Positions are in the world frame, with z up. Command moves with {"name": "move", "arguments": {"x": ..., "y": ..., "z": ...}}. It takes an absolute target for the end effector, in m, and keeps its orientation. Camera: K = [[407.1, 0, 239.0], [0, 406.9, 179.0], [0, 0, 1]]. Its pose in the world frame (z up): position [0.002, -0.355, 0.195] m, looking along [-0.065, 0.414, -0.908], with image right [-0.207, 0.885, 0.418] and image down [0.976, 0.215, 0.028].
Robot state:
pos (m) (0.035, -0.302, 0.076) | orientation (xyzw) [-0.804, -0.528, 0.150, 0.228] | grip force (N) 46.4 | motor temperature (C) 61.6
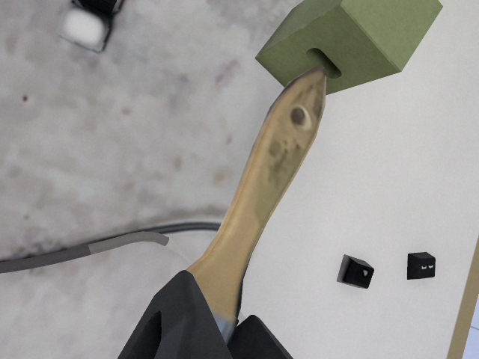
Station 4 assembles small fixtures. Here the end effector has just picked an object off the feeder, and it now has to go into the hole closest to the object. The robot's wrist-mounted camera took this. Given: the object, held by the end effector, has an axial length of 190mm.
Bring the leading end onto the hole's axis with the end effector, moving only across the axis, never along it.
{"name": "move", "arguments": {"x": 0.035, "y": -0.302, "z": 0.076}}
